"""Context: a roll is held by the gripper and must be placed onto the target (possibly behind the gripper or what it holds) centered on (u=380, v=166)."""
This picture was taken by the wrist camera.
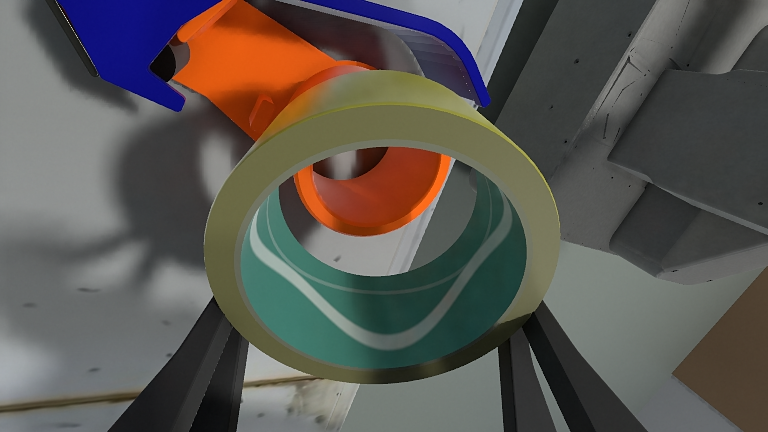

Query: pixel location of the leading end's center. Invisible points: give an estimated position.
[379, 201]

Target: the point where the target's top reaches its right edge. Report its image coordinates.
[452, 156]

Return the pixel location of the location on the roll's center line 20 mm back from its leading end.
[381, 229]

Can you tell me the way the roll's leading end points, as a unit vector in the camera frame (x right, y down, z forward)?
[-0.05, -0.52, 0.85]

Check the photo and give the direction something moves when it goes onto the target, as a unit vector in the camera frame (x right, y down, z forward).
[-0.36, -0.46, 0.81]

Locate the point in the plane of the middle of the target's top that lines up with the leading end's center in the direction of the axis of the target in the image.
[361, 178]

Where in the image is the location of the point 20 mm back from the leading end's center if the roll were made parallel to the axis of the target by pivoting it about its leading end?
[400, 226]

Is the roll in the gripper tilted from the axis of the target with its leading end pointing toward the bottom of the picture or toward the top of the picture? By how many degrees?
1° up

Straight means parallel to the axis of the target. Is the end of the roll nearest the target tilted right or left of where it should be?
right

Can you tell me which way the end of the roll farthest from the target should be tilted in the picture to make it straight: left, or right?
Right

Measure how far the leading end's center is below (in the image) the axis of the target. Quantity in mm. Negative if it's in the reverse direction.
4.6

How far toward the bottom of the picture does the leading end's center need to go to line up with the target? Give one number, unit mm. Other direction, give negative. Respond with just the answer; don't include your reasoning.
-4.6

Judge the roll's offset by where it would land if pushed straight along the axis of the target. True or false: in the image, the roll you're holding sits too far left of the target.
True
